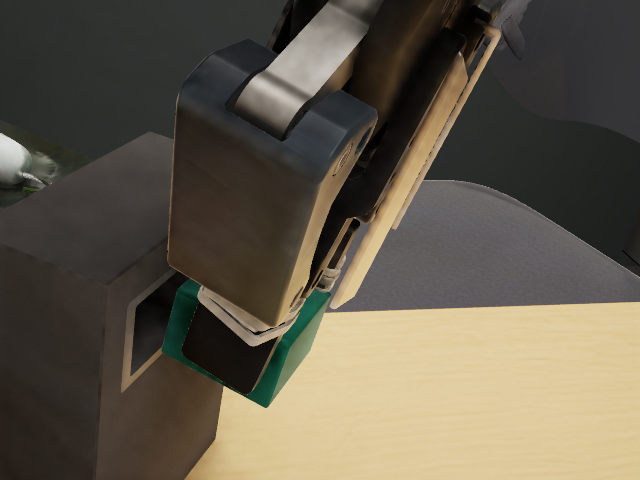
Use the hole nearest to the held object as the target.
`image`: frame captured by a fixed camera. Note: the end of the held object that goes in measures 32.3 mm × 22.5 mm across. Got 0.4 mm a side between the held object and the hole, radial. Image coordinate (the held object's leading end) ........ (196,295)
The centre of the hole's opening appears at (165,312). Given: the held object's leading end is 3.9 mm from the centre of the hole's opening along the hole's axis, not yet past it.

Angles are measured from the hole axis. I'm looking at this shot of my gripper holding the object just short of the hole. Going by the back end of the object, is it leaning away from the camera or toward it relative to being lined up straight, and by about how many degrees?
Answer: Away from the camera, 4°

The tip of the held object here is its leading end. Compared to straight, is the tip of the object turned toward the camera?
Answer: Yes

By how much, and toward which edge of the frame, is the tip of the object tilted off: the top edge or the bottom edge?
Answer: 5° toward the top edge

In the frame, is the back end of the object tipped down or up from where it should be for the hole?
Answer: down

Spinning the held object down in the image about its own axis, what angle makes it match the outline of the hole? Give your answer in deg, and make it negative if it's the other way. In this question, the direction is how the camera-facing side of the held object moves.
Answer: 2

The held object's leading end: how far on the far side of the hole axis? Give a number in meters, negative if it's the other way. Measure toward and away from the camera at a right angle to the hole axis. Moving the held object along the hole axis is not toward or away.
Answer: 0.0068

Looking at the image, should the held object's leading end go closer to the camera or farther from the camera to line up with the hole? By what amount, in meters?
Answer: Closer, 0.0068 m
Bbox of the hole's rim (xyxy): [129, 252, 199, 377]
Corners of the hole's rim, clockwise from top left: (135,306), (199,252), (190,318), (129,377)
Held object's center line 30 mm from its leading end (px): (289,342)
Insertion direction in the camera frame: [-0.92, -0.32, 0.24]
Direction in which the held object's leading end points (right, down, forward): [-0.89, -0.42, 0.18]
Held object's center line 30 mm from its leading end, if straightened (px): (291,332)
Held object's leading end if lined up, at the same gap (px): (178,317)
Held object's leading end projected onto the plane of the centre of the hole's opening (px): (184,290)
